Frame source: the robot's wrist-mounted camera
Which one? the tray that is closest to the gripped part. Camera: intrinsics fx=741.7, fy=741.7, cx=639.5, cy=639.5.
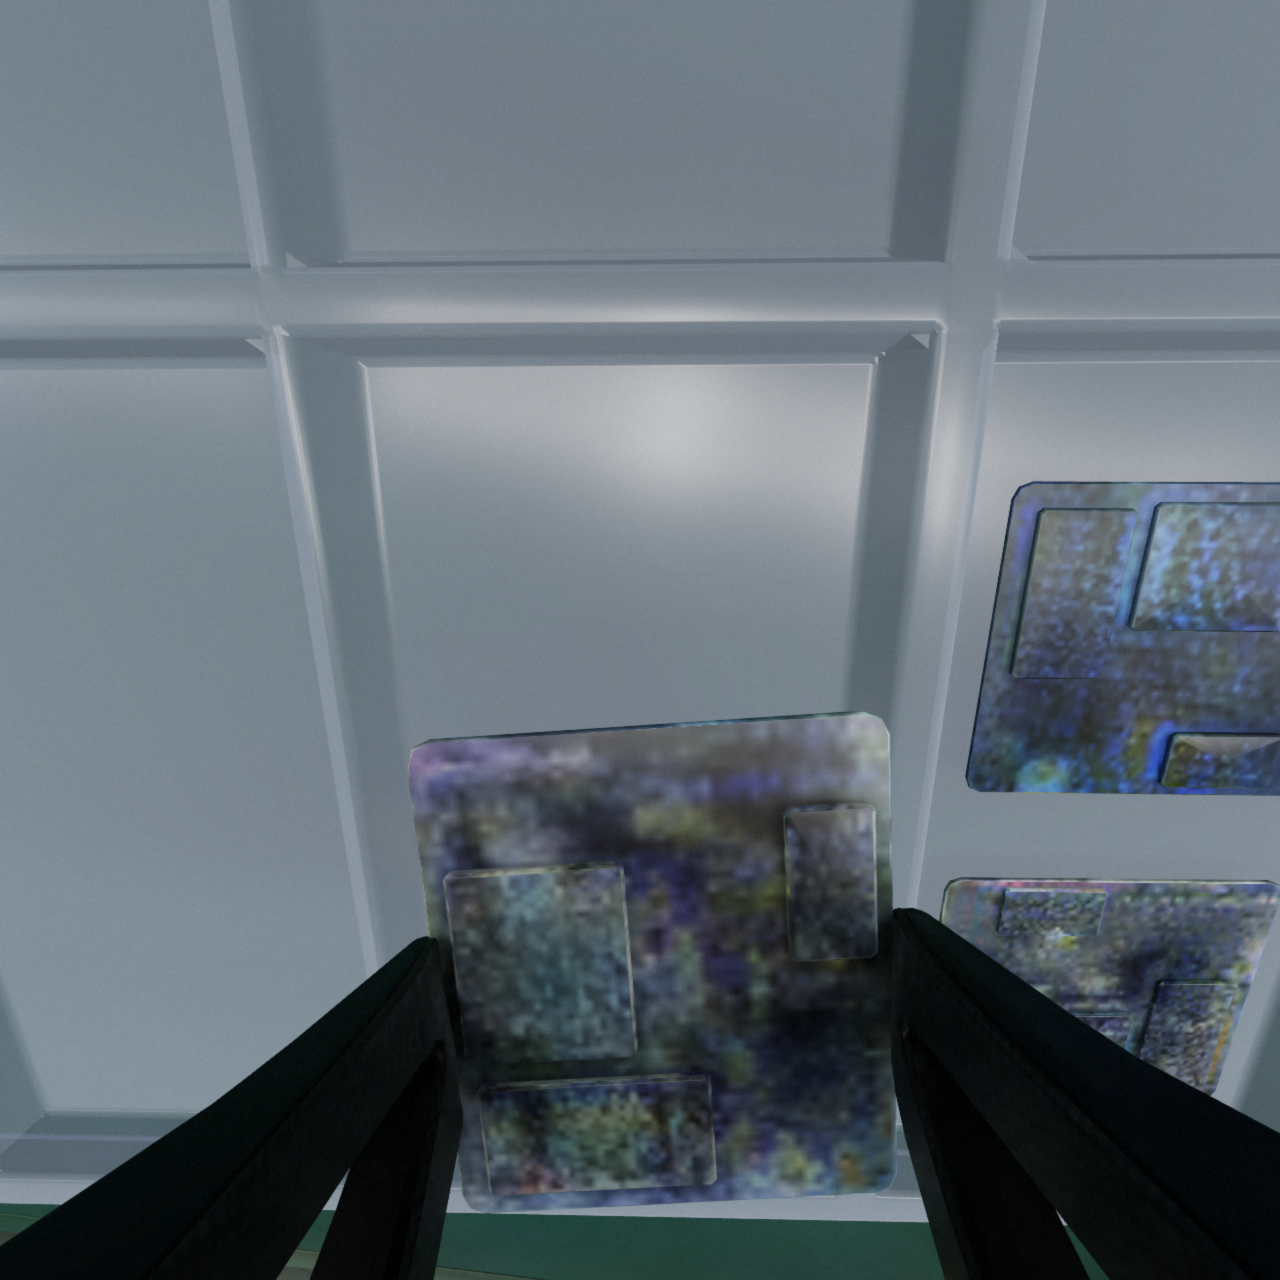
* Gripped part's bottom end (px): (663, 974)
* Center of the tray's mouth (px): (619, 855)
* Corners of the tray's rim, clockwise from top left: (285, 331), (941, 326), (837, 1196), (416, 1188)
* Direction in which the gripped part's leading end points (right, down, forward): [0.01, -0.16, 0.99]
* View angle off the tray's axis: 36 degrees
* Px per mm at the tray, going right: 5.6
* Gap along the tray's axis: 36.1 mm
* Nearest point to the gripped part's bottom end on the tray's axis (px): (605, 1021)
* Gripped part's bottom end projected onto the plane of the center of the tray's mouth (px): (661, 816)

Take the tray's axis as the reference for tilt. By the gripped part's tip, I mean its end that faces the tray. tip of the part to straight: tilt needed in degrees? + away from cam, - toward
-10°

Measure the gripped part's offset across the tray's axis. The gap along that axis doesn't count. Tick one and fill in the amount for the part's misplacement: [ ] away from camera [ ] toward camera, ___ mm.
Toward camera, 8.3 mm

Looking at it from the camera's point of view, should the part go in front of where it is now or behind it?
behind

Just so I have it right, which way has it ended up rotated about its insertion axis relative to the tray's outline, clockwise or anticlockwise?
Anticlockwise

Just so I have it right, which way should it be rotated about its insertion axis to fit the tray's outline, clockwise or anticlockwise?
Clockwise

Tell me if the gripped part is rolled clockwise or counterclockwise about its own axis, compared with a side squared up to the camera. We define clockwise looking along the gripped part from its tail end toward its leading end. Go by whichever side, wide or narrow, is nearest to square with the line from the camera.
Counterclockwise

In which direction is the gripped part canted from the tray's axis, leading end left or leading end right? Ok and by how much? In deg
0 degrees
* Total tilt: 10 degrees
